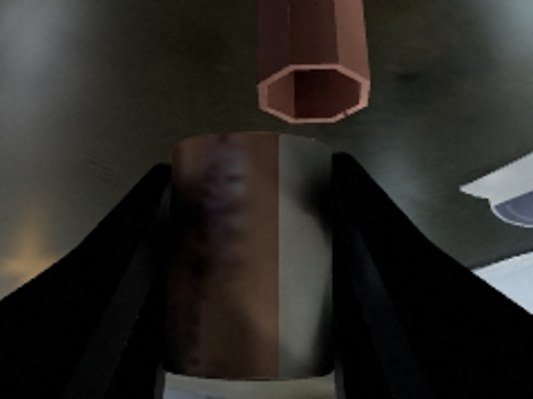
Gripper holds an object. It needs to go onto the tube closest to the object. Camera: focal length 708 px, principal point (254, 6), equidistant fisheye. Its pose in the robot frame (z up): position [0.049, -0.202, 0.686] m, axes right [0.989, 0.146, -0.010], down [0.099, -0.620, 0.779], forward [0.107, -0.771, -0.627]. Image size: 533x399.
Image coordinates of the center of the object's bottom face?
(251, 150)
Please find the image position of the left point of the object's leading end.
(172, 149)
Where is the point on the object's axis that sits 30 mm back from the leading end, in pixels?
(248, 337)
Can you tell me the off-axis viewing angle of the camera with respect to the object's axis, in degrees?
77°
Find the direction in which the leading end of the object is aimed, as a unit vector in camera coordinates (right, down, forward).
[0.01, -0.91, 0.41]
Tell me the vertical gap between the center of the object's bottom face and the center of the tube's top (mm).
12.8 mm
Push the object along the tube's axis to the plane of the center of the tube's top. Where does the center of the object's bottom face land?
(252, 83)
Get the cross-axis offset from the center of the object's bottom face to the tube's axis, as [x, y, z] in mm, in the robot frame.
[11.2, -2.1, 0.0]
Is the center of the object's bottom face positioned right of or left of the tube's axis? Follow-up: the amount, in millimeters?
Left, 10.6 mm
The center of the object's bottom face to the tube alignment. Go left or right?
Right
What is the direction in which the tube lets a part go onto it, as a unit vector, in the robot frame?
[0.00, 0.00, -1.00]
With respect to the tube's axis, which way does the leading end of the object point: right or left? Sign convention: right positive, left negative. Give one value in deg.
1
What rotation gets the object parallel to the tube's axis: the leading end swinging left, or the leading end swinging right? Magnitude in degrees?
Left, 1°
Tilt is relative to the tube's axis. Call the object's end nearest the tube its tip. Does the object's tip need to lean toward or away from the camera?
It needs to lean away from the camera.
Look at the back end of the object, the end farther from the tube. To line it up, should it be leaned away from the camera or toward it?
Toward it
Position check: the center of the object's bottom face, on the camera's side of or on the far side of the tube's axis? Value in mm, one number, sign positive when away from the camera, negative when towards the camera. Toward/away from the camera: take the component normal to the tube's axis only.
-4.2
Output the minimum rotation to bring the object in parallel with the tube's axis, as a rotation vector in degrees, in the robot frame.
[-14, -2, 0]
